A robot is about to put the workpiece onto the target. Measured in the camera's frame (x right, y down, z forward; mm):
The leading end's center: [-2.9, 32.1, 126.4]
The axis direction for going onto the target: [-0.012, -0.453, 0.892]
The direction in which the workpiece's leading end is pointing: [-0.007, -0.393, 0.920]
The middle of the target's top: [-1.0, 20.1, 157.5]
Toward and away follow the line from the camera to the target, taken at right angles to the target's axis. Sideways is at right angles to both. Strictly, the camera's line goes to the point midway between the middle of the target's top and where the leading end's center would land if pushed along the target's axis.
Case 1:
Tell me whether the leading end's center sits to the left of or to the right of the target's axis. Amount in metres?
Left, 0.002 m
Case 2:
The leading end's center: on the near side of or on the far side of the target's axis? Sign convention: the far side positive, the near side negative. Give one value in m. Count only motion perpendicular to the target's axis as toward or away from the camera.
-0.003
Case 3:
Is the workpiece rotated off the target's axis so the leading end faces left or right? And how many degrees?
0 degrees
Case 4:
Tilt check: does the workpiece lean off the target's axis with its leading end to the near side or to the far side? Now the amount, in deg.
Far side, 4 degrees
